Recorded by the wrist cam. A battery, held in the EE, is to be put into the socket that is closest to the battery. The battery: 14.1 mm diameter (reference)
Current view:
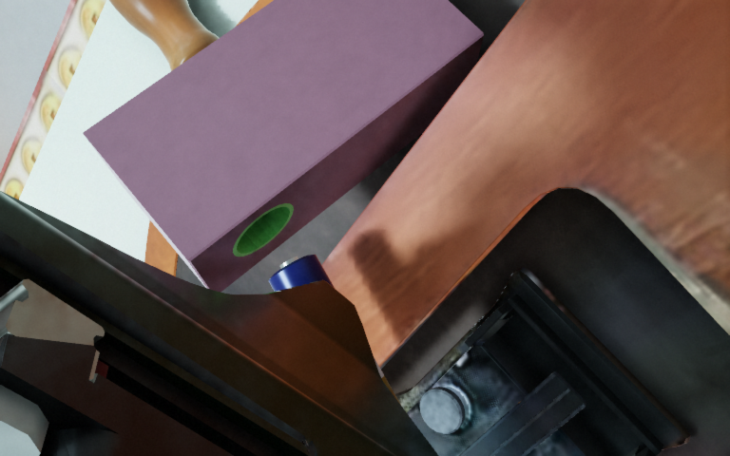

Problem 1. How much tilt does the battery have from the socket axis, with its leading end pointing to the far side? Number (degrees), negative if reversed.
-10.9

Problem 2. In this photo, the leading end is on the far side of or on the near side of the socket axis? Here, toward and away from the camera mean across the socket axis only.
Far side

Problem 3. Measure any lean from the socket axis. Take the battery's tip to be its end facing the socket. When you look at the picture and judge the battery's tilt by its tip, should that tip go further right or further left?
The tip should go further left.
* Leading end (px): (288, 261)
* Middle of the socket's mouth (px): (263, 230)
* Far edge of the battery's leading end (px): (290, 262)
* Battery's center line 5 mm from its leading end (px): (297, 277)
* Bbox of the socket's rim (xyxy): [236, 206, 289, 253]
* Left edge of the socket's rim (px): (238, 252)
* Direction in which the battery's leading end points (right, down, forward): [-0.50, -0.86, 0.09]
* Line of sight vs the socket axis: 70.0°
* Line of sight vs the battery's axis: 84.0°
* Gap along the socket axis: 7.9 mm
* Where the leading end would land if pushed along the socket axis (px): (269, 240)
